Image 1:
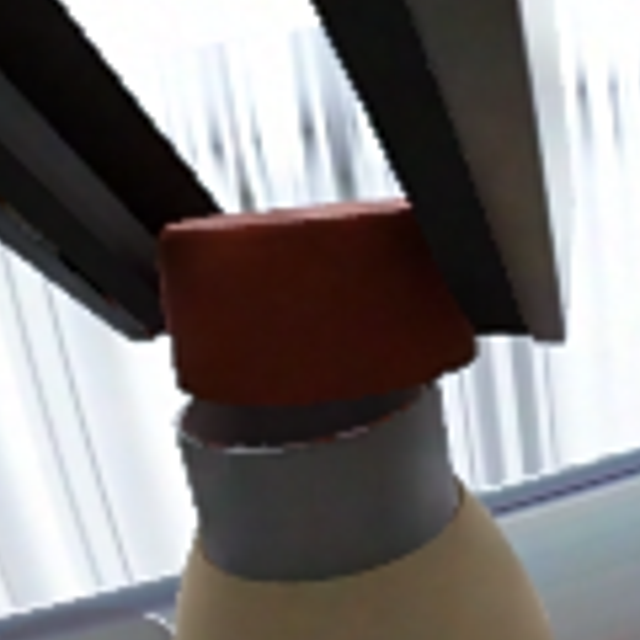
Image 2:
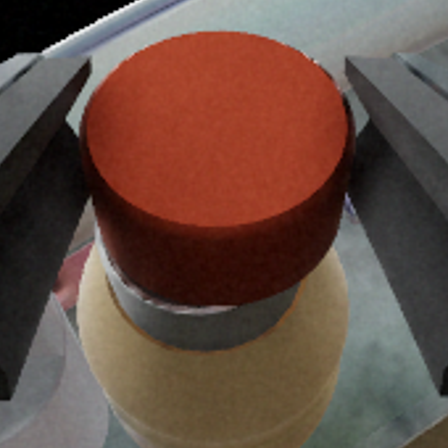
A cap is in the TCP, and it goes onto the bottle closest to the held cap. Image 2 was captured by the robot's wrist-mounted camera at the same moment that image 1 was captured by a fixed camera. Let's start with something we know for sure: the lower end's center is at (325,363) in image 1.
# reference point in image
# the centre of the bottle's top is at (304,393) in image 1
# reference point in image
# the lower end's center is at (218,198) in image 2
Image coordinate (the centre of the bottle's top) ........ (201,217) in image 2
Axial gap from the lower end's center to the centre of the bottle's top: 3.4 mm
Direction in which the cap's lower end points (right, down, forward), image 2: [0.00, 0.33, 0.94]
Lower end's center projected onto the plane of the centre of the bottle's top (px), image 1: (330,387)
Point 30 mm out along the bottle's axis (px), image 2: (189,121)
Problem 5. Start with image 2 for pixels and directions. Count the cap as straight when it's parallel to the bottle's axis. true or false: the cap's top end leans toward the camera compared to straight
false
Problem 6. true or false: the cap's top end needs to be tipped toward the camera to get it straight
true
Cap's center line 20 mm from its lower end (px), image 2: (216,118)
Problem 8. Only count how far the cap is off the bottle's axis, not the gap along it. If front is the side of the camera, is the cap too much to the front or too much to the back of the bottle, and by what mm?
Too much to the back, 1.5 mm.
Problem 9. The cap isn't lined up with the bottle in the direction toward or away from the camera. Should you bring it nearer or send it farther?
Nearer
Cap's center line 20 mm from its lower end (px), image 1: (310,210)
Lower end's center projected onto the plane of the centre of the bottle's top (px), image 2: (219,207)
